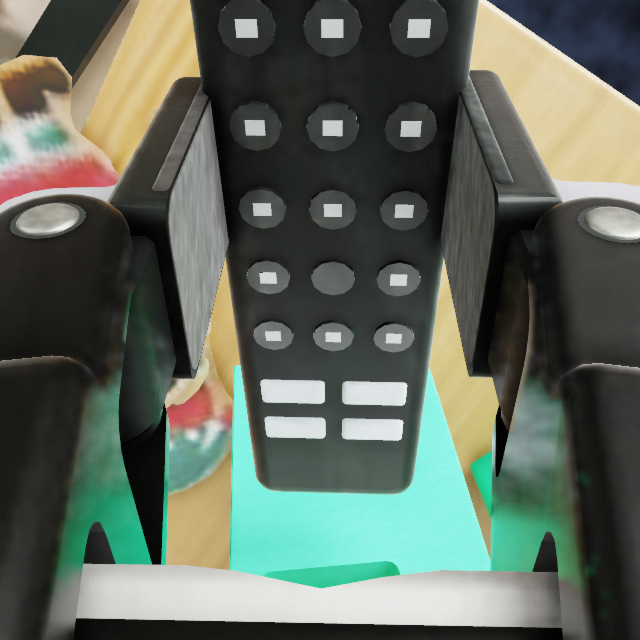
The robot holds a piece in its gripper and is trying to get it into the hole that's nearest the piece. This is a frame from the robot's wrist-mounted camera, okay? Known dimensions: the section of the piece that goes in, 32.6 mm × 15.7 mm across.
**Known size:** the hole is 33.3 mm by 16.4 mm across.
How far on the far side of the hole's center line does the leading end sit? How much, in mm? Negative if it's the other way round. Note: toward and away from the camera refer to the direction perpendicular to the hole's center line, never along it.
11
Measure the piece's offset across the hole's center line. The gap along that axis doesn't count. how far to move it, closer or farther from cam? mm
closer, 11 mm
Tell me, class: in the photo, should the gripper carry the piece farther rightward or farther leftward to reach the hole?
It should carry it farther leftward.
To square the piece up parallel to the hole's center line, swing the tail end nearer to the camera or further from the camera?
further
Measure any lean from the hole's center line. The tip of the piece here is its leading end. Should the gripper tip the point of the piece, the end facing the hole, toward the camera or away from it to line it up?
Toward the camera
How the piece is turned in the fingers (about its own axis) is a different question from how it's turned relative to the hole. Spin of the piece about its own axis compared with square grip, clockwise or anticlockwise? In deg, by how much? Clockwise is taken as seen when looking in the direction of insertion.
clockwise, 1 degree
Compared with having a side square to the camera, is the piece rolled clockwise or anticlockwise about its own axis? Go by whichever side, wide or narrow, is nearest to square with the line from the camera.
clockwise
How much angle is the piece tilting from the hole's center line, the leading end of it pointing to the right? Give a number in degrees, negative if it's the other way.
-1
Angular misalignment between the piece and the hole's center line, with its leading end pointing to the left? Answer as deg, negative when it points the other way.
1
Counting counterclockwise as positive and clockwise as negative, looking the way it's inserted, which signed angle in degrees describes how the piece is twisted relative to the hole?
-7°
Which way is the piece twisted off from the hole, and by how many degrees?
Clockwise, 7°
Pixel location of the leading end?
(335, 467)
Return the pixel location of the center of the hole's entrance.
(331, 598)
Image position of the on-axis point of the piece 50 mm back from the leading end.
(334, 291)
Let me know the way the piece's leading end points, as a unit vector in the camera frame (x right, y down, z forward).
[0.02, 0.73, 0.69]
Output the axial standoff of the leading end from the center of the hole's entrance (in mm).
32 mm
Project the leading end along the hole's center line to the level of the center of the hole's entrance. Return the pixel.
(337, 555)
